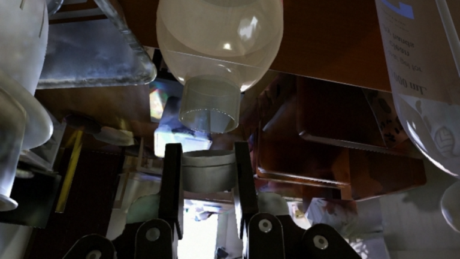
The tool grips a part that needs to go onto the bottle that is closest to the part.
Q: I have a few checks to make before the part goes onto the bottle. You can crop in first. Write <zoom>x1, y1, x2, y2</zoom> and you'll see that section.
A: <zoom>130, 80, 260, 210</zoom>
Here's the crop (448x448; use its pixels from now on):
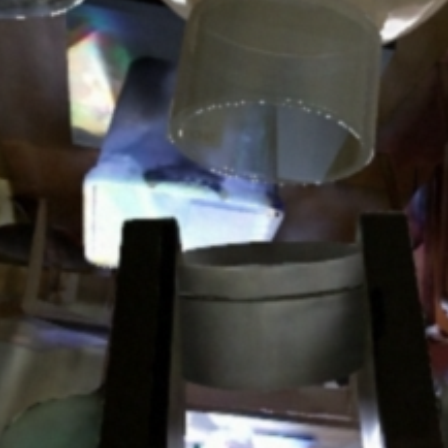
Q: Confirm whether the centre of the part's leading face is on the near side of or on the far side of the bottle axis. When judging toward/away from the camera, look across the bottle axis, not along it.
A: far side
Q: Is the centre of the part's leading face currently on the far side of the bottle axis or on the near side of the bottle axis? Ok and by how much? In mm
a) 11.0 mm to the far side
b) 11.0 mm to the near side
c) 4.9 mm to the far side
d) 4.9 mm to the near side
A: a
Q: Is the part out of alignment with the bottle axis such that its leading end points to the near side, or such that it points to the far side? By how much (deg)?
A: 26.3° to the near side
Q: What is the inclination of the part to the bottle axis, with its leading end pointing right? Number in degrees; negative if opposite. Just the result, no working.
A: -8.9
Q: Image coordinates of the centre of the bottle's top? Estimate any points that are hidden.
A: (271, 145)
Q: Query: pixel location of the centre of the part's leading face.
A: (267, 252)
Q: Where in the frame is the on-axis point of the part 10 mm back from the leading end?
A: (270, 327)
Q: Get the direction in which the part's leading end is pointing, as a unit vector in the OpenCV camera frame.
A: [-0.04, -1.00, -0.05]
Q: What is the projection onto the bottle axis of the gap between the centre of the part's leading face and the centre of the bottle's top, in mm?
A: 10.4
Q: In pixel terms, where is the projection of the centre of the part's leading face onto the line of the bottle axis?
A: (262, 222)
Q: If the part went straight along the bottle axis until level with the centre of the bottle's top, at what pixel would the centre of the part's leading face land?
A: (276, 180)
